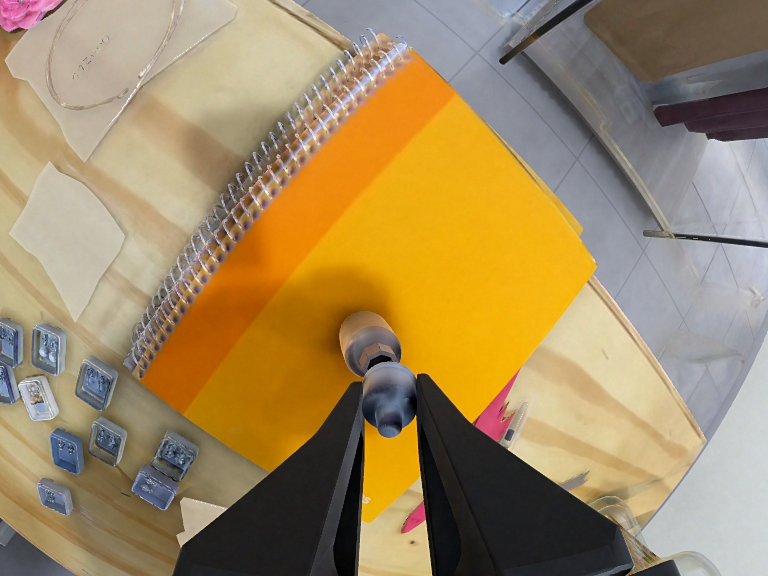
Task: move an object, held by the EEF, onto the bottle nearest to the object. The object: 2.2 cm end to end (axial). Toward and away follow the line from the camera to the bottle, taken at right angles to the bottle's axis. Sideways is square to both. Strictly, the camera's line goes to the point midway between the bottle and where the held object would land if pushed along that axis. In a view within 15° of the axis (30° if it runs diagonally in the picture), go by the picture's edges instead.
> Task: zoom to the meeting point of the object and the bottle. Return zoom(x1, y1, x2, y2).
zoom(350, 300, 500, 450)
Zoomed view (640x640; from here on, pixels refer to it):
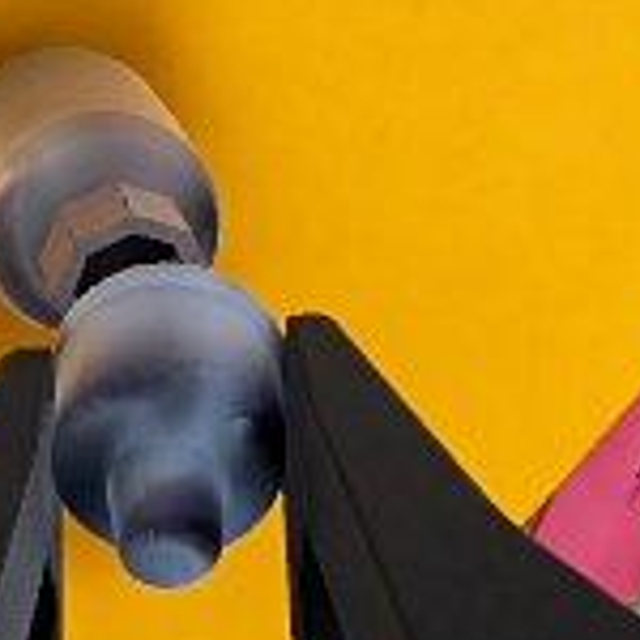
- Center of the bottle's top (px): x=135, y=291
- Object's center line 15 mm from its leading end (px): x=171, y=490
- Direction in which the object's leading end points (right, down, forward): [0.01, -0.30, 0.95]
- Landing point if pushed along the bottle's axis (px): x=138, y=298
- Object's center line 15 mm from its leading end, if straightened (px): x=221, y=462
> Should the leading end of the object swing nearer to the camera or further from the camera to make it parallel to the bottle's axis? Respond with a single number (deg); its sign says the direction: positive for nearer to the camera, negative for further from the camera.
-2
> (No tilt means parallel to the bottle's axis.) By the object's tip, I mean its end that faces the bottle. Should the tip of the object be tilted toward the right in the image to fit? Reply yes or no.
no
